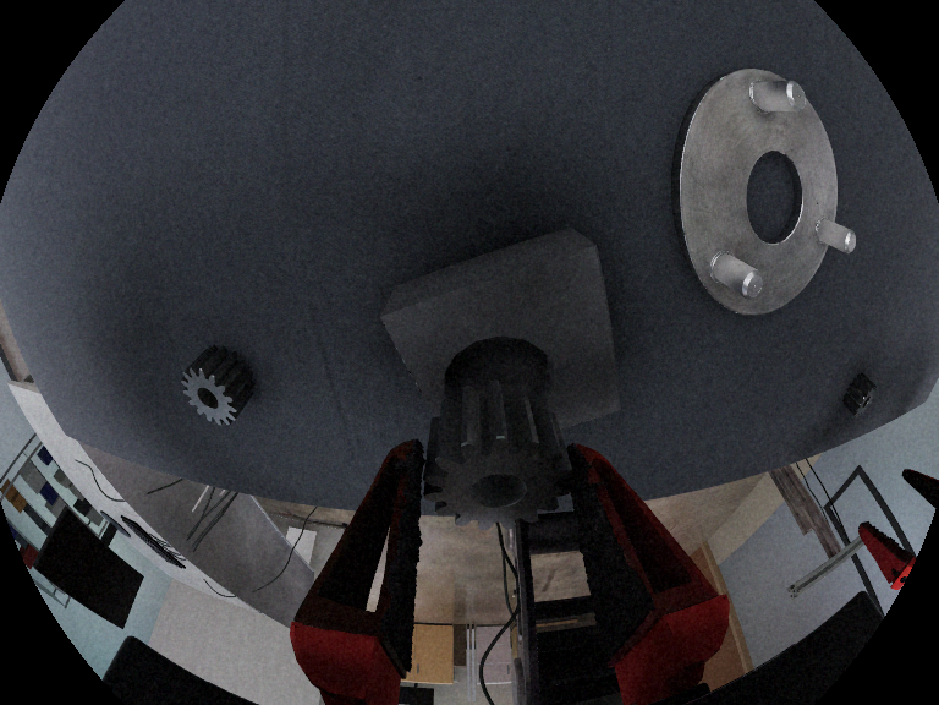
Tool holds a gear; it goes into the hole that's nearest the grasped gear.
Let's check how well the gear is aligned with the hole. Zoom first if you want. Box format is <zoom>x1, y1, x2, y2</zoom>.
<zoom>350, 240, 630, 520</zoom>
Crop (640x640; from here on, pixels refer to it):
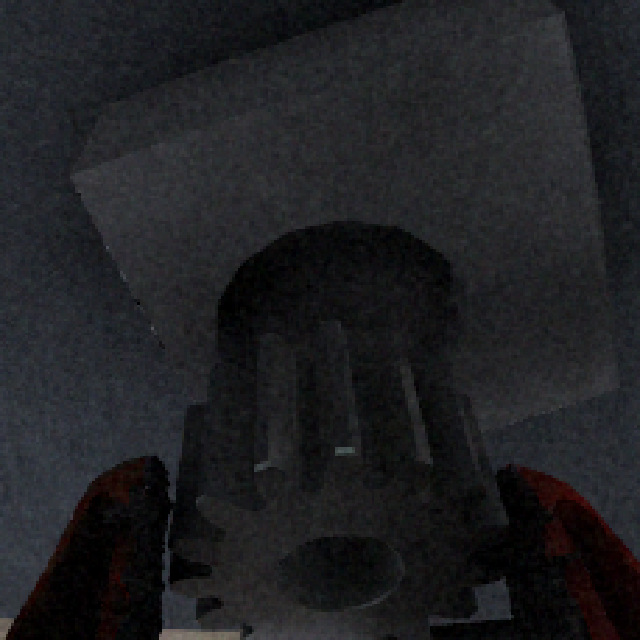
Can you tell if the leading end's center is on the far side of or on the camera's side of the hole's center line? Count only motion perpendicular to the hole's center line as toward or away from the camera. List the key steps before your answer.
Leading end at (329, 440), hole at (343, 332)
Gap along the axis ≈ 30.5 mm
Pushed straight in, it lands at (318, 317)
Its miss has a component of 18.1 px towards the camera
Scale that way ≈ 4.47 px/mm
Offset = 18.1 / 4.47 = 4.0 mm
So: camera's side
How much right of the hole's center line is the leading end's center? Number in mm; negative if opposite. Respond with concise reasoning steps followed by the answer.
Leading end at (329, 440), hole at (343, 332)
Gap along the axis ≈ 30.5 mm
Pushed straight in, it lands at (318, 317)
Its miss has a component of 23.1 px left
Scale that way ≈ 5.61 px/mm
Offset = 23.1 / 5.61 = 4.1 mm
So: -4.1
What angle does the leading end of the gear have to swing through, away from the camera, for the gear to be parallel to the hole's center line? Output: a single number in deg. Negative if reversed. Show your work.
If it were straight, the gear would be seen about 46° from end-on
It's seen about 42° from end-on
Its tail end leans 46 - 42 = 4° towards the camera, so its leading end points away from the camera
So: -4
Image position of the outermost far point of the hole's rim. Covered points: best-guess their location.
(352, 423)
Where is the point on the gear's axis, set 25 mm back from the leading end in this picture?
(340, 574)
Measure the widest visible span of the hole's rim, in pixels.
255 px
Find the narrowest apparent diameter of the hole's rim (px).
201 px
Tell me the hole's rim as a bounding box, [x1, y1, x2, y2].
[216, 222, 467, 424]
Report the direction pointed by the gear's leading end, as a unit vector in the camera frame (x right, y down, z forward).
[0.00, -0.47, 0.88]
